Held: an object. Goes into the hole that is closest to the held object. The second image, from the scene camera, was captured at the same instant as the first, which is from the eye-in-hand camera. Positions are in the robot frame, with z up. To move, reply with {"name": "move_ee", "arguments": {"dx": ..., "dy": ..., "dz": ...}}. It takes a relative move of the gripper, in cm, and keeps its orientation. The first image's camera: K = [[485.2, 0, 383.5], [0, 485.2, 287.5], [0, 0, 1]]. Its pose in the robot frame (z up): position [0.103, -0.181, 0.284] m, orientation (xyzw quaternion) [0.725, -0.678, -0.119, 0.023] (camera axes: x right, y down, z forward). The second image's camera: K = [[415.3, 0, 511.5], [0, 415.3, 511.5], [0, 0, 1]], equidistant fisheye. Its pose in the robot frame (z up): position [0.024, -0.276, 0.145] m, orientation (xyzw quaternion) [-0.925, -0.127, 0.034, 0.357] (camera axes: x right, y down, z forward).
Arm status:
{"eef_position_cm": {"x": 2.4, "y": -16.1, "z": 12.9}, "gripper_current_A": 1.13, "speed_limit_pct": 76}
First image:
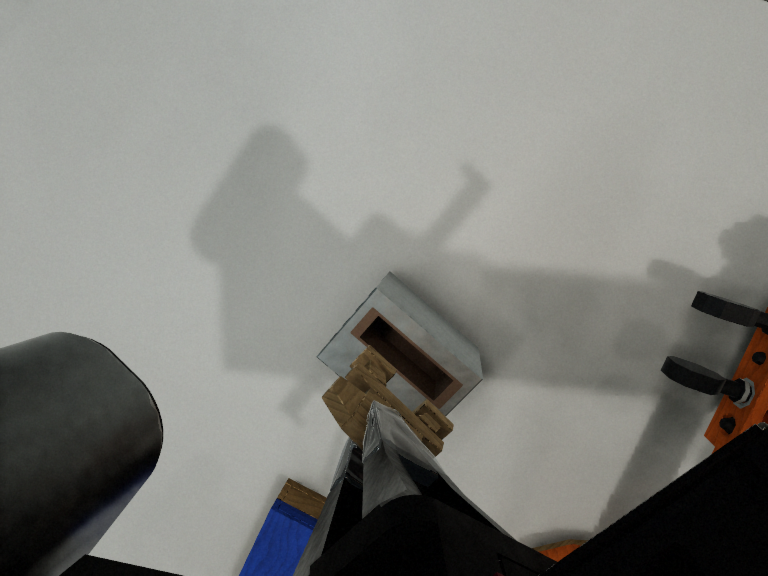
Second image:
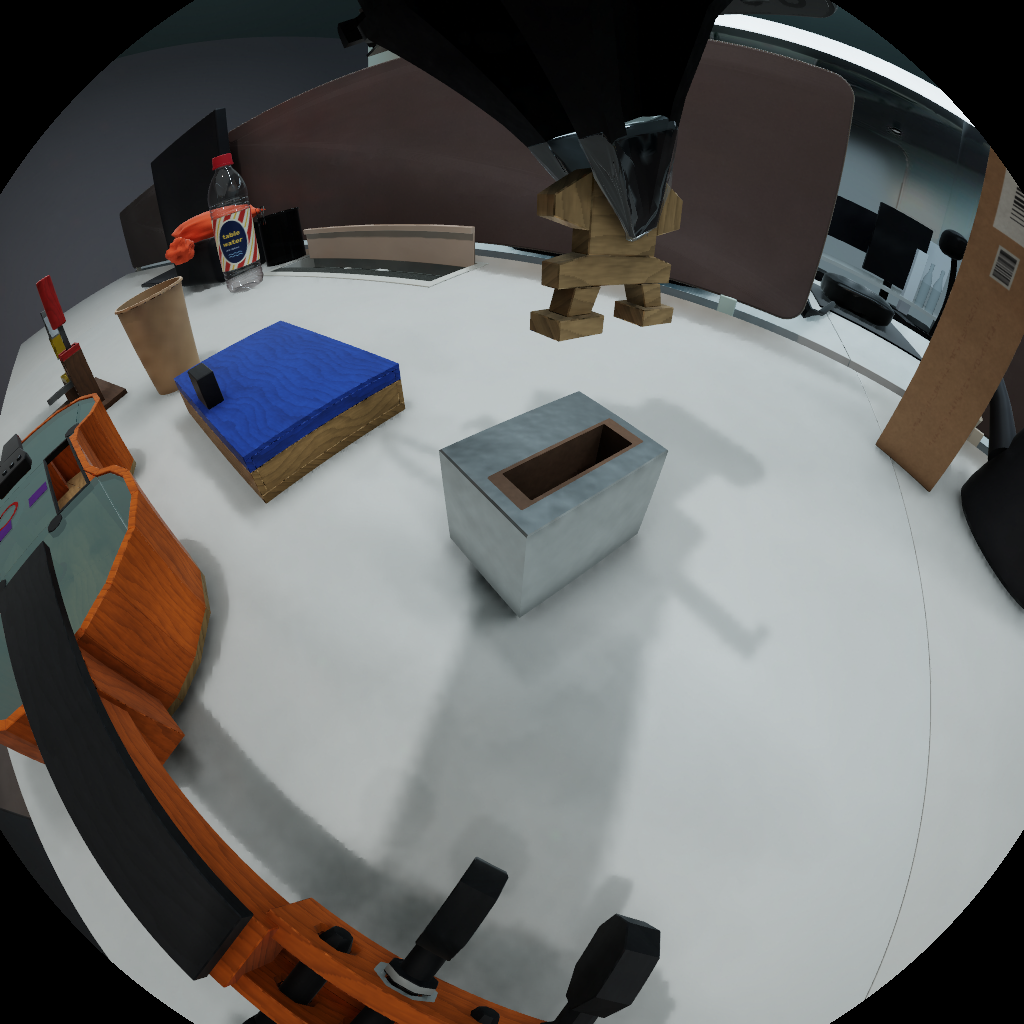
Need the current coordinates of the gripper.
{"x": 2.4, "y": -16.1, "z": 12.9}
